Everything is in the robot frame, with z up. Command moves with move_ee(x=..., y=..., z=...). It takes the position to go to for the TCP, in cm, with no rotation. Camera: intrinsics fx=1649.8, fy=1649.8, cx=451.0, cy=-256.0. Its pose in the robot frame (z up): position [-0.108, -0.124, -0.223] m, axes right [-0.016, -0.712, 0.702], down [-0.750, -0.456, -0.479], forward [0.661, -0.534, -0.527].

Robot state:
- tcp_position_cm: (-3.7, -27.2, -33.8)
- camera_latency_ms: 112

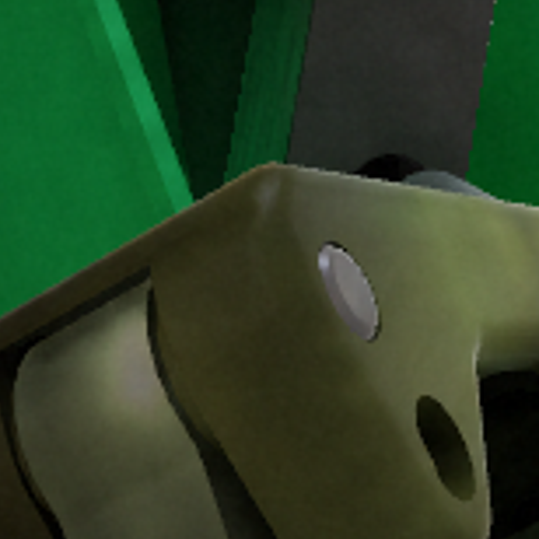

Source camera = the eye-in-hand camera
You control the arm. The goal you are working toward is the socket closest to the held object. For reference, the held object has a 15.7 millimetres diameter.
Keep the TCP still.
move_ee(x=-3.7, y=-27.2, z=-33.8)

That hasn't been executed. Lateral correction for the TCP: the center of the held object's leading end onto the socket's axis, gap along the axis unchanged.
move_ee(x=-3.9, y=-27.5, z=-33.9)

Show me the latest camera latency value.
112 ms
